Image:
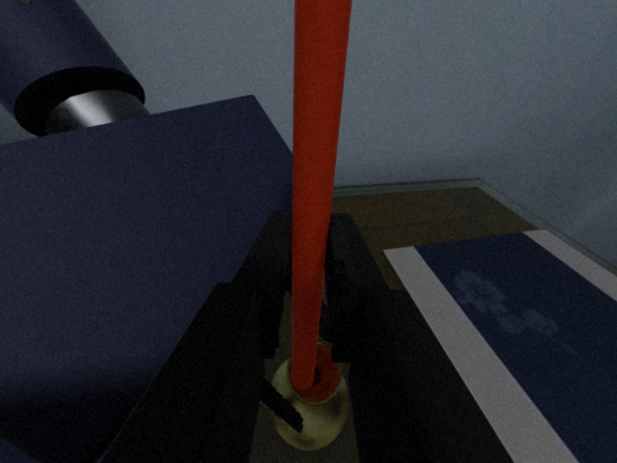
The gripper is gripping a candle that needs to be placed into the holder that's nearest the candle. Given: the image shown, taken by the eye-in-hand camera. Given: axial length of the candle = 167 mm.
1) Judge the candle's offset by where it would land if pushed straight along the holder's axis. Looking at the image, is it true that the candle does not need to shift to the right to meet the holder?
No
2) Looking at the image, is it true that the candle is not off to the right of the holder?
Yes
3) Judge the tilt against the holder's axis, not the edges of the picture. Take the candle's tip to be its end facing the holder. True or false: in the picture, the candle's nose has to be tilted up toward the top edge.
True
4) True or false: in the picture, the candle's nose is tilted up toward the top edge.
False
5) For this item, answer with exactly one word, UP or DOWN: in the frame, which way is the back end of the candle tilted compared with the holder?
UP
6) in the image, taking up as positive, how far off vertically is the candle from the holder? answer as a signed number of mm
-10 mm
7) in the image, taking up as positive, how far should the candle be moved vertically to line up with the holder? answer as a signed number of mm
+10 mm
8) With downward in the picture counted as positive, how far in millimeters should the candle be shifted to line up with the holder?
-10 mm
